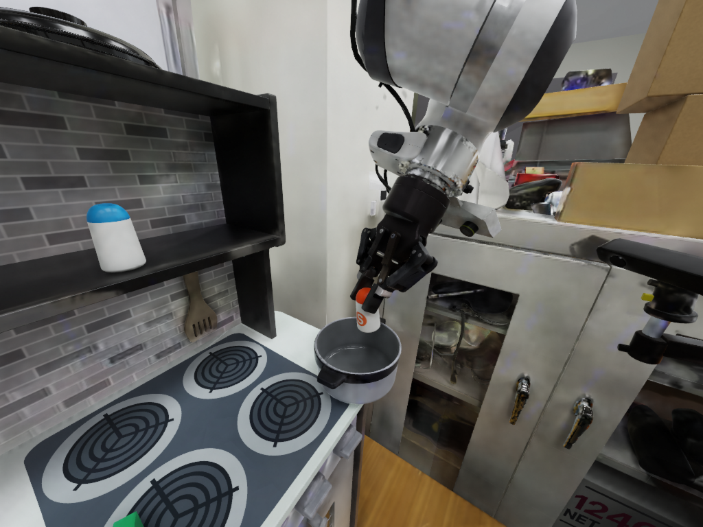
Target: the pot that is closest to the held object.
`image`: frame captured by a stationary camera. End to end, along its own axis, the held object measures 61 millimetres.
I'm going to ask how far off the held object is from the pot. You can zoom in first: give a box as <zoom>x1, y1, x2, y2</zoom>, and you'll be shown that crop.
<zoom>250, 230, 410, 390</zoom>
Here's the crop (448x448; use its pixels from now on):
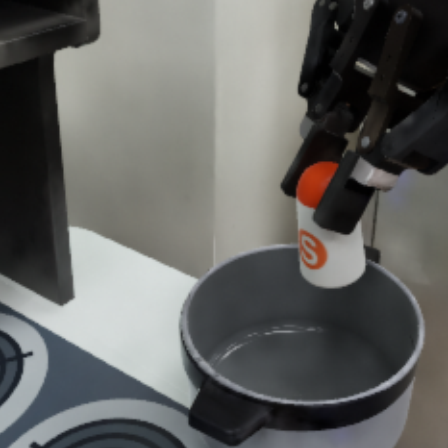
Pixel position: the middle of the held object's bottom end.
[333, 268]
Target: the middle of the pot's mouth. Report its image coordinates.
[302, 311]
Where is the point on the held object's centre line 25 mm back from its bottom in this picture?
[329, 228]
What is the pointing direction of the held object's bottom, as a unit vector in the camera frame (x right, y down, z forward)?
[0.10, 0.90, 0.42]
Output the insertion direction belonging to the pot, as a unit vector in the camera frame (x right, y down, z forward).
[-0.03, 0.93, 0.37]
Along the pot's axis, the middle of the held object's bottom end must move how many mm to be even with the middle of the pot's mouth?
23.6 mm
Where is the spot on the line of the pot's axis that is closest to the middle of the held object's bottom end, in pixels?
[304, 273]
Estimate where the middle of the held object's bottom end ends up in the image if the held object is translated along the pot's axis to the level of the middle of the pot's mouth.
[330, 306]
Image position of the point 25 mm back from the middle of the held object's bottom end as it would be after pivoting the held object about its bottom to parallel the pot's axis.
[335, 227]
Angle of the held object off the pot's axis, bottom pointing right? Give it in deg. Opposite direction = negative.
+7.1
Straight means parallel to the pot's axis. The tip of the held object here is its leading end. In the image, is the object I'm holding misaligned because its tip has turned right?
Yes
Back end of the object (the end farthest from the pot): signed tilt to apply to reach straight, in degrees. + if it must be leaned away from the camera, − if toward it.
3.7°
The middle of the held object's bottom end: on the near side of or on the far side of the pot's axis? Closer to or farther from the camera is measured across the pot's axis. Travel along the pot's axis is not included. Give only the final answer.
far side
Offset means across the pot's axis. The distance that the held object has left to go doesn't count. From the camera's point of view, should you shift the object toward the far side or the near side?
The near side
